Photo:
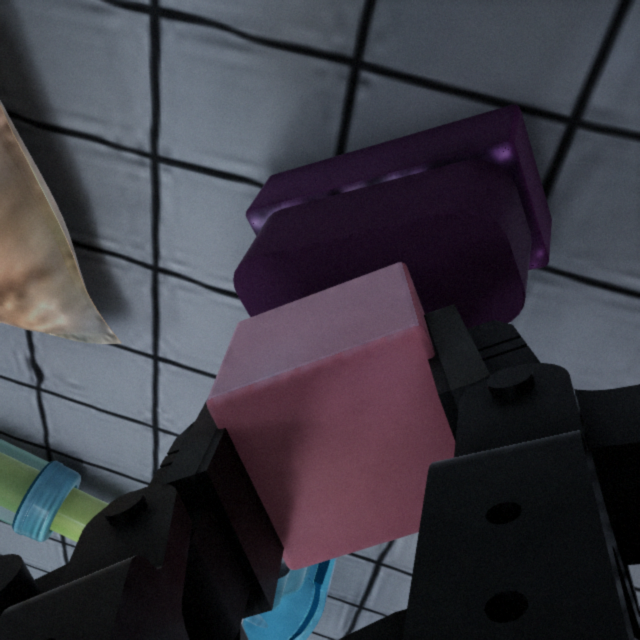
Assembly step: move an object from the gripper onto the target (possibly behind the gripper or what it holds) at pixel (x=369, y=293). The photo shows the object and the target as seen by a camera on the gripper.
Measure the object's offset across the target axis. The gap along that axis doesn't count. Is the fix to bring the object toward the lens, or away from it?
Toward the lens, 3 mm.
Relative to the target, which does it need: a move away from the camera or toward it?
toward
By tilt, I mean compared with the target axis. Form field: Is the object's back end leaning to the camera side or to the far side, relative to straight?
The back end leans 23° to the camera side.
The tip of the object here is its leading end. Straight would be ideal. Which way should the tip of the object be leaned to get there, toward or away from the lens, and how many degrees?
Toward the lens, 23°
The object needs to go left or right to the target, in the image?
Left
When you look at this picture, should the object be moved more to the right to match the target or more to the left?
left
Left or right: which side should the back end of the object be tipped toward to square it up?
Left
